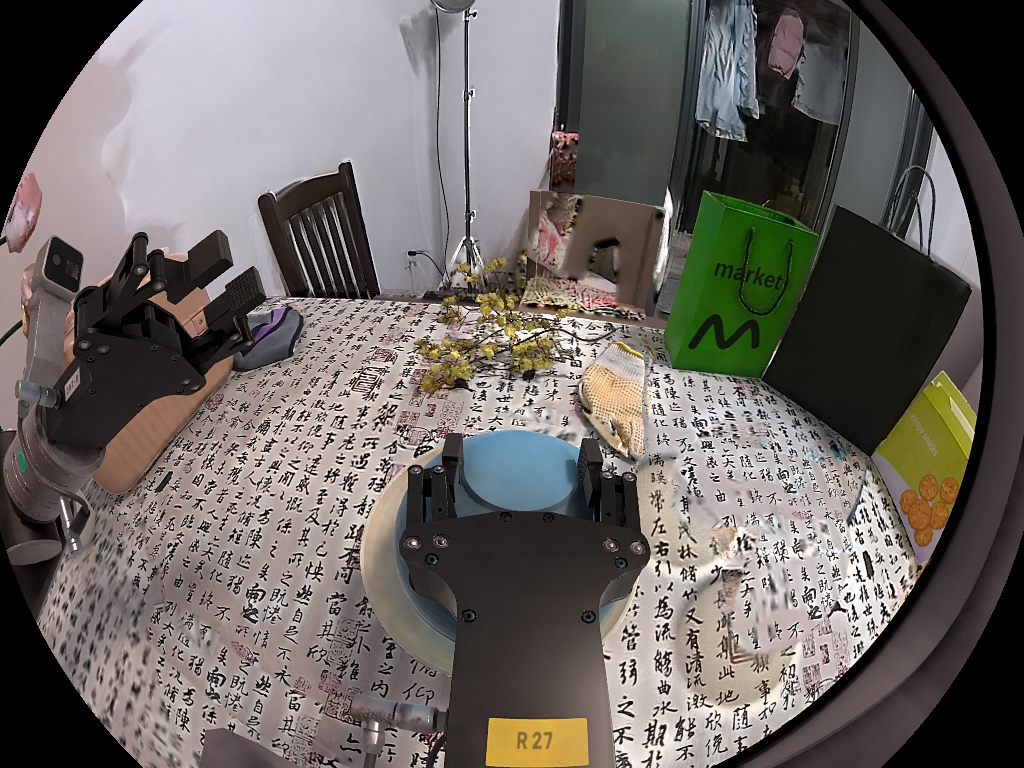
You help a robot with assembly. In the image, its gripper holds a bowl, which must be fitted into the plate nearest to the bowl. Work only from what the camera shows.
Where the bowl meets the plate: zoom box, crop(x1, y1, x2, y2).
crop(210, 218, 760, 768)
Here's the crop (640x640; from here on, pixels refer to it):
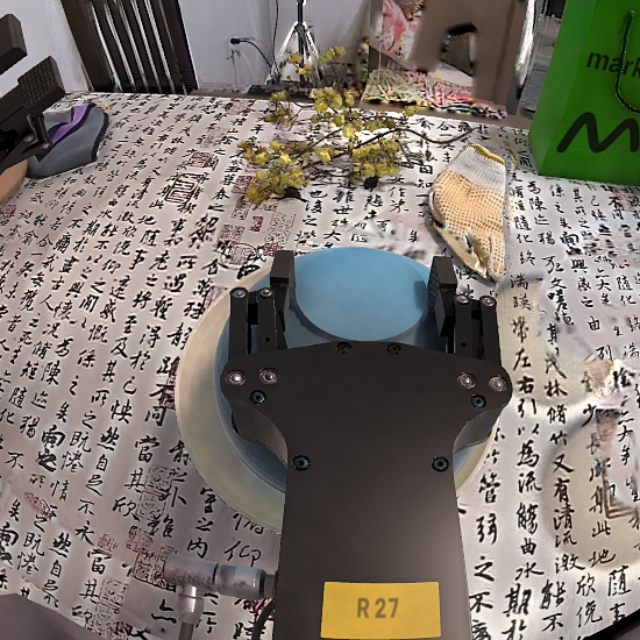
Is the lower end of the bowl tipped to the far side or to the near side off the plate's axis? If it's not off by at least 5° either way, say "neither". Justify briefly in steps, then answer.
If it were straight, the bowl would be seen about 23° from end-on
It's seen about 33° from end-on
Its tail end leans 33 - 23 = 10° to the far side, so its lower end points to the near side
Answer: Near side
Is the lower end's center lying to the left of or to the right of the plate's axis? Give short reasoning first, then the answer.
Lower end at (352, 382), plate at (337, 377)
Gap along the axis ≈ 17.1 mm
Pushed straight in, it lands at (351, 393)
Its miss has a component of 15.4 px right
Scale that way ≈ 1.69 px/mm
Offset = 15.4 / 1.69 = 9.1 mm
Answer: Right
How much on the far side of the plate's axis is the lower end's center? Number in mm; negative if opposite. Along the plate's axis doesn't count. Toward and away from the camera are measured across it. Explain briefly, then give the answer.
Lower end at (352, 382), plate at (337, 377)
Gap along the axis ≈ 17.1 mm
Pushed straight in, it lands at (351, 393)
Its miss has a component of 15.4 px to the near side
Scale that way ≈ 1.51 px/mm
Offset = 15.4 / 1.51 = 10.2 mm
Answer: -10.2
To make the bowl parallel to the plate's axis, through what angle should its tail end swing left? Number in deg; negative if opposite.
1
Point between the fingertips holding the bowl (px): (363, 274)
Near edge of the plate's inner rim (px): (330, 538)
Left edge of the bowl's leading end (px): (220, 371)
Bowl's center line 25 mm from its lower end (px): (355, 356)
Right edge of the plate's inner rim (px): (493, 374)
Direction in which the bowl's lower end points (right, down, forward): [-0.05, 0.85, 0.52]
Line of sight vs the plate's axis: 23°
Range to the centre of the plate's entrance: 26.4 cm
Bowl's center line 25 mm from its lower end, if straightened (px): (354, 363)
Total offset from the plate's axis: 13.7 mm
